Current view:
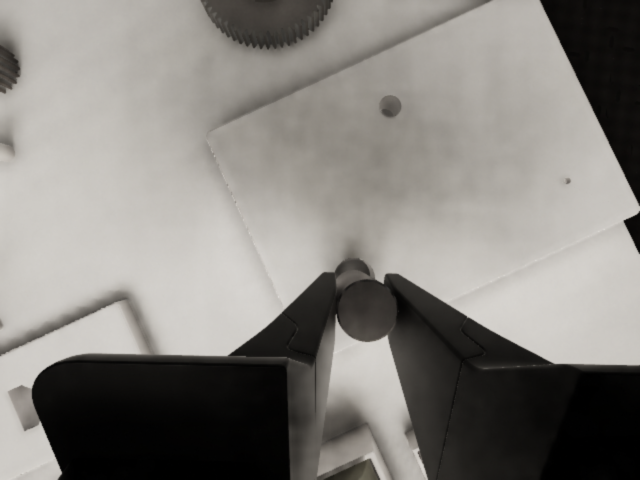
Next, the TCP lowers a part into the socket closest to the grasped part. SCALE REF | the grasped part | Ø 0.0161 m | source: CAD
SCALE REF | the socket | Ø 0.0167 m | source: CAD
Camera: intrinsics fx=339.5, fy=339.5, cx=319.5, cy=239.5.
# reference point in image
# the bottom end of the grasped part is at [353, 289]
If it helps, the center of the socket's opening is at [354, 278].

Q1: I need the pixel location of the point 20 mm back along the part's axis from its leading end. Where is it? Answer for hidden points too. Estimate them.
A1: [357, 296]
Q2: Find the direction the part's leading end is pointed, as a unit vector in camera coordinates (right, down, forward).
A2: [0.02, 0.04, 1.00]
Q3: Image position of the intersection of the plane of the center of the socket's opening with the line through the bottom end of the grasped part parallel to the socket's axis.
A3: [352, 289]
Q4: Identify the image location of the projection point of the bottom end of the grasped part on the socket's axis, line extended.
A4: [354, 279]
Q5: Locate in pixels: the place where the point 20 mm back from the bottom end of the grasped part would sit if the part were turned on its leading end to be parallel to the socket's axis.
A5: [358, 297]
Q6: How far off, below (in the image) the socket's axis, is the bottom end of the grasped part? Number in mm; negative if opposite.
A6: +4.3
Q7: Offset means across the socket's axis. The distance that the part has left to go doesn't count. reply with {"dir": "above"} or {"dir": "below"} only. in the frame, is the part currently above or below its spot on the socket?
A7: {"dir": "below"}
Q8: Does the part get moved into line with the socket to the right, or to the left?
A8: right
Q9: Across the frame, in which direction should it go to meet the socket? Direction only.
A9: right
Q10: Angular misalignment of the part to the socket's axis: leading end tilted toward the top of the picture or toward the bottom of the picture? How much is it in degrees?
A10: 0.9 degrees down
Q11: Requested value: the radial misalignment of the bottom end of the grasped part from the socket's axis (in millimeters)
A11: 4.3
